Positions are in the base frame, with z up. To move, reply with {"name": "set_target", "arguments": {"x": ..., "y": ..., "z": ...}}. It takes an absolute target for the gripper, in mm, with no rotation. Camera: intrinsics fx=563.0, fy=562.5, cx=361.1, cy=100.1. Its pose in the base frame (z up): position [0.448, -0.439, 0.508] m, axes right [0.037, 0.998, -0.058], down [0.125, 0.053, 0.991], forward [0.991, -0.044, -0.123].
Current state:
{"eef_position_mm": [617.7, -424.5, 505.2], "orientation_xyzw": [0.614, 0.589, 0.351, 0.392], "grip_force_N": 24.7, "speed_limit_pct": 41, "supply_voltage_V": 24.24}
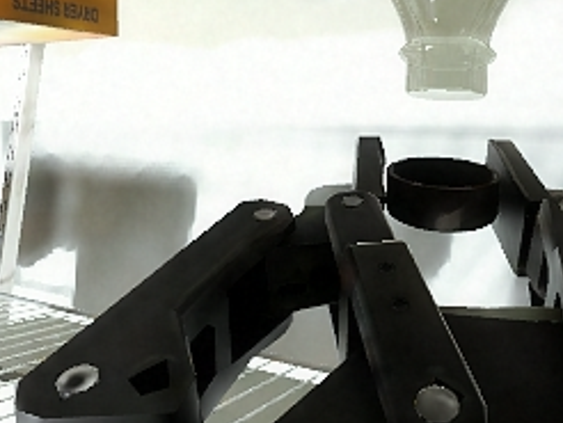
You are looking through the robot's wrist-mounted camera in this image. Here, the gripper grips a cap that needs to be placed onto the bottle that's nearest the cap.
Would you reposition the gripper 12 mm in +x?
{"name": "set_target", "arguments": {"x": 629.7, "y": -424.5, "z": 505.2}}
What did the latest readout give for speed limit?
41%
